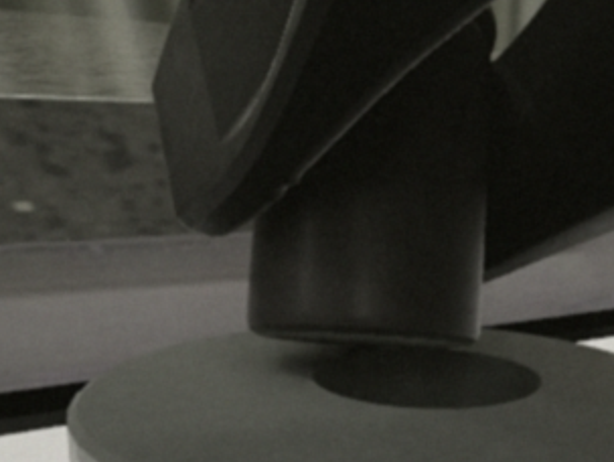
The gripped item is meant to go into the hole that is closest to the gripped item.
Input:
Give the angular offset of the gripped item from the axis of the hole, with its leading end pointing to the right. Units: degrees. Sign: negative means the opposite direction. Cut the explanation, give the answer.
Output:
-1
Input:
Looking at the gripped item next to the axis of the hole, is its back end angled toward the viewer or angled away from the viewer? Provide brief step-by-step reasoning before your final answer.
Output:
If it were straight, the gripped item would be seen about 78° from end-on
It's seen about 93° from end-on
Its back end leans 93 - 78 = 15° away from the viewer, so its leading end points toward the viewer
Answer: Away
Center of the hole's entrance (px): x=431, y=372
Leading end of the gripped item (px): x=368, y=342
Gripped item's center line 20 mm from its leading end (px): x=378, y=187
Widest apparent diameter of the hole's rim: 230 px
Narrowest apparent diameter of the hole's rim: 60 px
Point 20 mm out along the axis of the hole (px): x=439, y=213
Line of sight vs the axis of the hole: 75°
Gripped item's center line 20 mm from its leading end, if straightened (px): x=373, y=178
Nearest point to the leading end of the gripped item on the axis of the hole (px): x=432, y=346
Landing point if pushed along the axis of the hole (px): x=368, y=368
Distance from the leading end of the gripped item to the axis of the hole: 8.0 mm
